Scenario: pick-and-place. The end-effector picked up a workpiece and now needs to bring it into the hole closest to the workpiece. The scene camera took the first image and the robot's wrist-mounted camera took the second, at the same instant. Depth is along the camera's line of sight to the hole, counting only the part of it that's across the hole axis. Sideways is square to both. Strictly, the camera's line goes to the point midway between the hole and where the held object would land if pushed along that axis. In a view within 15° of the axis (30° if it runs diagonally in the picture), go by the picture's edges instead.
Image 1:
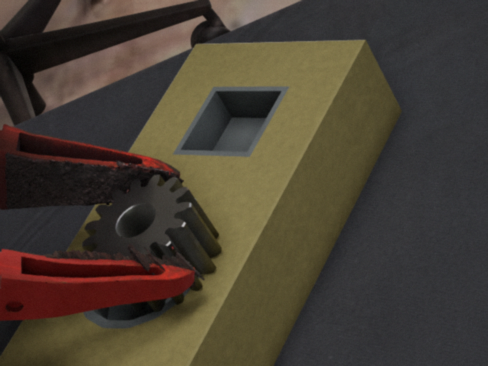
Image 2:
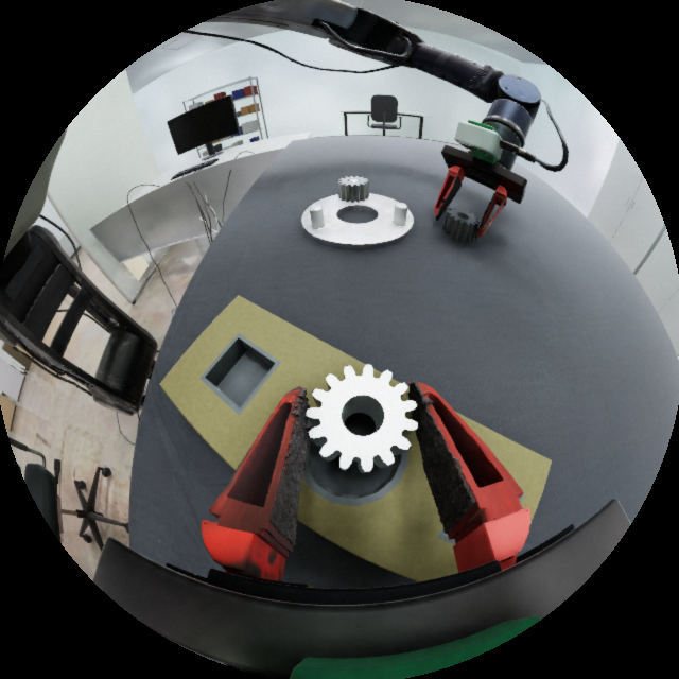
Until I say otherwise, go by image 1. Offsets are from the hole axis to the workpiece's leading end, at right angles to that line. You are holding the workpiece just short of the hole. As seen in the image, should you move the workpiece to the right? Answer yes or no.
No

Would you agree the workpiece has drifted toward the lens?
Yes

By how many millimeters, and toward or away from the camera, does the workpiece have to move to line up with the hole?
7.0 mm away from the camera.
